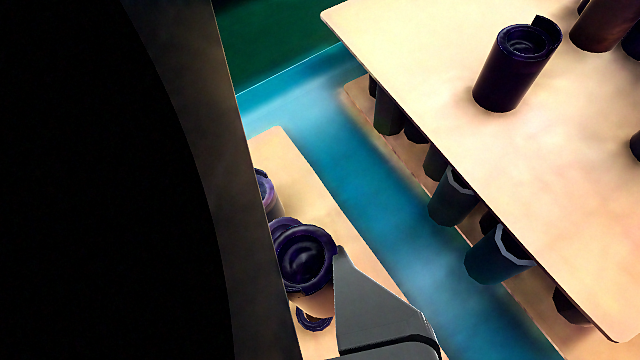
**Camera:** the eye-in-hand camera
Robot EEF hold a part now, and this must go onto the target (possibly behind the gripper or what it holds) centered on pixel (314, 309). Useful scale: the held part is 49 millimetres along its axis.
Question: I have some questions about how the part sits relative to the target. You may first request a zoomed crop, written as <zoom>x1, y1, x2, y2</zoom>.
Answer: <zoom>280, 210, 400, 330</zoom>
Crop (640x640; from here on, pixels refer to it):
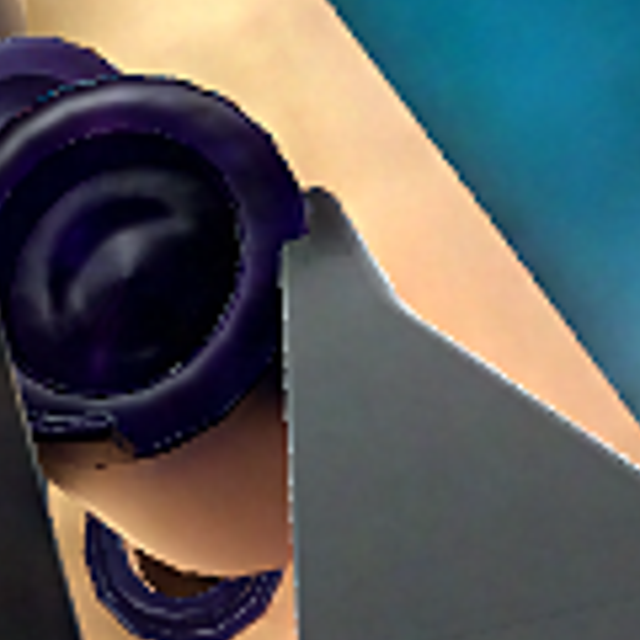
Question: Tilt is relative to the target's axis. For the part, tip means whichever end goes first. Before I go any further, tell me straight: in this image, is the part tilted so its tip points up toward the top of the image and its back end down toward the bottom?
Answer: No
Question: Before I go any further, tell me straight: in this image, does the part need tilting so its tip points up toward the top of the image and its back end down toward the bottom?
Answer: Yes
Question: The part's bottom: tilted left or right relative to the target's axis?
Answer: Right
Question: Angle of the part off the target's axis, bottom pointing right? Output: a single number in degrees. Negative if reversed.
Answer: +9
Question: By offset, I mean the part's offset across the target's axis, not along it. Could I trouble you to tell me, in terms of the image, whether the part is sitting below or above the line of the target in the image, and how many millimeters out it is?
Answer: Above, 5 mm
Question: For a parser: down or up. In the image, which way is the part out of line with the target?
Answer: up
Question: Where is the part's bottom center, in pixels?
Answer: [234, 407]
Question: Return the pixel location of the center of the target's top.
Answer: [181, 533]
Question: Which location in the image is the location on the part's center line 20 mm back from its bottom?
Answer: [183, 346]
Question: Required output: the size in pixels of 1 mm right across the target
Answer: 8.3
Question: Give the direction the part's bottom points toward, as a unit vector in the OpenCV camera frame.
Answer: [0.23, 0.53, 0.82]
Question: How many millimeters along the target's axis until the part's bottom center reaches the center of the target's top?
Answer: Hard to tell from nearly end-on: roughly 33 to 57 mm. A look from the side would settle it.
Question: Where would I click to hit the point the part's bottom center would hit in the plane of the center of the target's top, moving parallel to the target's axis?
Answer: [263, 484]
